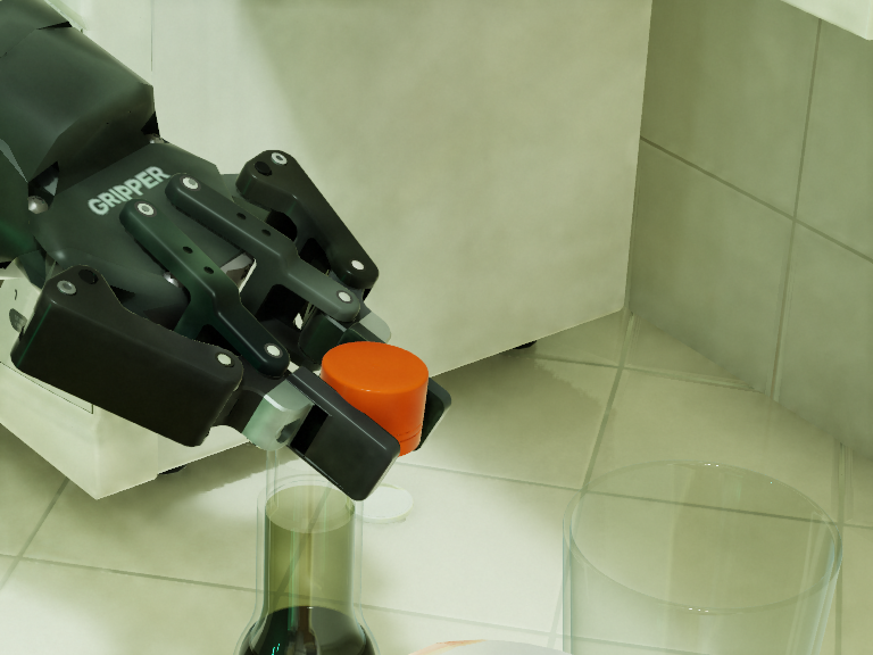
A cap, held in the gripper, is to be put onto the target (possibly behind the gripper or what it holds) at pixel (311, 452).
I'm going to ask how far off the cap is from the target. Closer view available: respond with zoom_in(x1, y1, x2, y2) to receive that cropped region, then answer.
zoom_in(170, 250, 520, 600)
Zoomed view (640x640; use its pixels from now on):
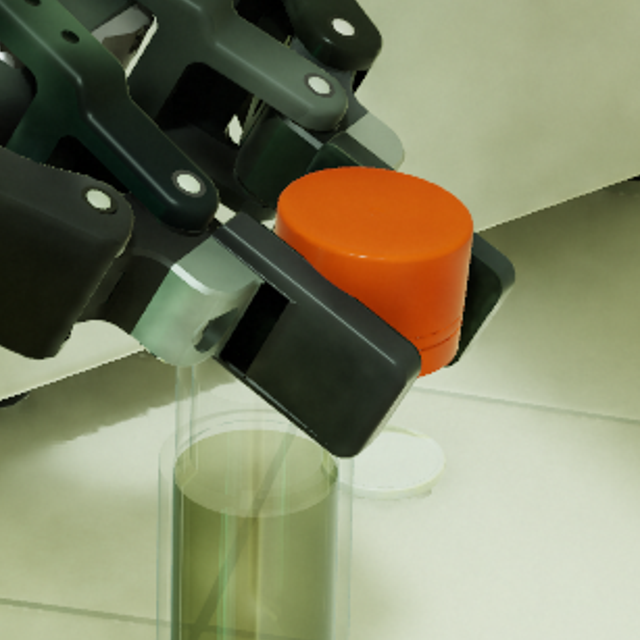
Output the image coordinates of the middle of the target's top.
(257, 369)
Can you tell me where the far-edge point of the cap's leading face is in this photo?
(359, 286)
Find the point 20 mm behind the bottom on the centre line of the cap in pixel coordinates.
(374, 224)
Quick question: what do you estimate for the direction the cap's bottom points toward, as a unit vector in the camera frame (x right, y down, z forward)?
[-0.13, 0.89, 0.44]
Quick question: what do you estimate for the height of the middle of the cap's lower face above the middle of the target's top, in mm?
6.0 mm
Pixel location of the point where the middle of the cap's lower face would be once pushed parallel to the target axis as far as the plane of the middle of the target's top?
(358, 366)
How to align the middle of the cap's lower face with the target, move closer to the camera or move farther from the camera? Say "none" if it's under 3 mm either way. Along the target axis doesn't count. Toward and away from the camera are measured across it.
none
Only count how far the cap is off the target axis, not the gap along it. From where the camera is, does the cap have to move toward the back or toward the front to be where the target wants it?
front
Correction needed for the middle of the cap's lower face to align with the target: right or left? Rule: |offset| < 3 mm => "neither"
Left
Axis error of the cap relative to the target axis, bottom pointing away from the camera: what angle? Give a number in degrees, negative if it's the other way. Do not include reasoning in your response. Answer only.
-1
